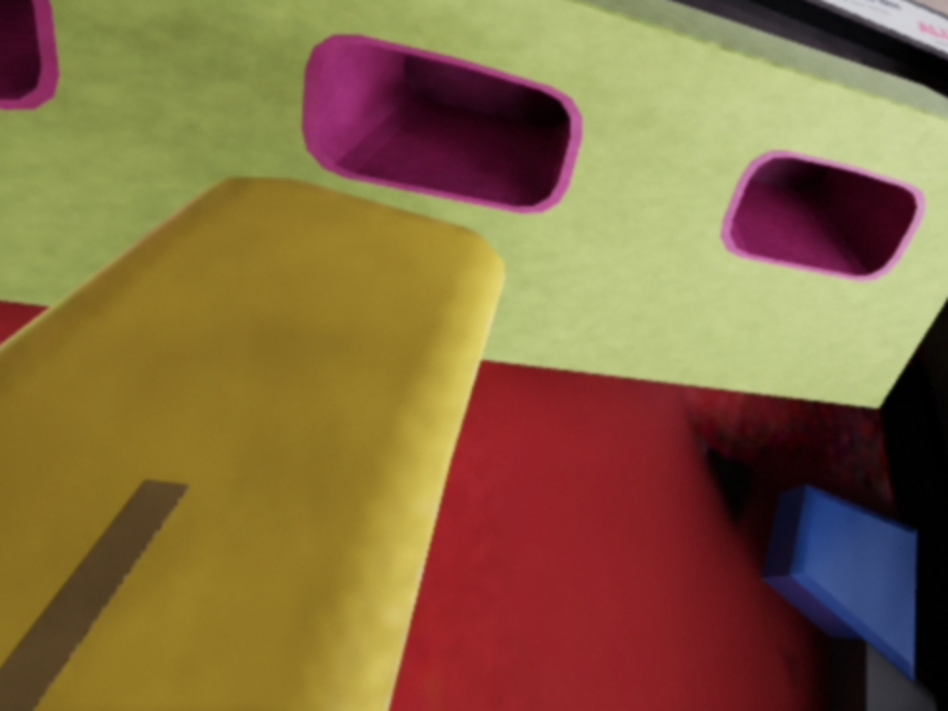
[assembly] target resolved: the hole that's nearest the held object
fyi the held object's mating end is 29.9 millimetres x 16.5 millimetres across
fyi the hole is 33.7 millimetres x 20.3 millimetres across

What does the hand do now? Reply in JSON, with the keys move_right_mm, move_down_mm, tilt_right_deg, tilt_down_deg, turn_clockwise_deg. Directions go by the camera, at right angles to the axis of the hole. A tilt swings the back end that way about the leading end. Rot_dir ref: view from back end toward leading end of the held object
{"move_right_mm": 1.2, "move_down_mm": -2.4, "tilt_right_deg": 6, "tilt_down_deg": -10, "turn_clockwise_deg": -6}
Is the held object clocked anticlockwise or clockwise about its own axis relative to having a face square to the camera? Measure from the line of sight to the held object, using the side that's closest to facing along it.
anticlockwise
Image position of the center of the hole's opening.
(448, 131)
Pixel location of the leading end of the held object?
(378, 237)
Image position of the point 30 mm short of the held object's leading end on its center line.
(142, 592)
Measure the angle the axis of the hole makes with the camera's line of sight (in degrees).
27°
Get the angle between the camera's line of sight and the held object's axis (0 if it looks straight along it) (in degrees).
50°
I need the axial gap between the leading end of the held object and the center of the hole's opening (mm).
24.2 mm
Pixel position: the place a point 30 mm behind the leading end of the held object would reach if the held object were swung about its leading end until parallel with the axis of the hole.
(159, 541)
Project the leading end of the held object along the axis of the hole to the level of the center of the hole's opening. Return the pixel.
(443, 146)
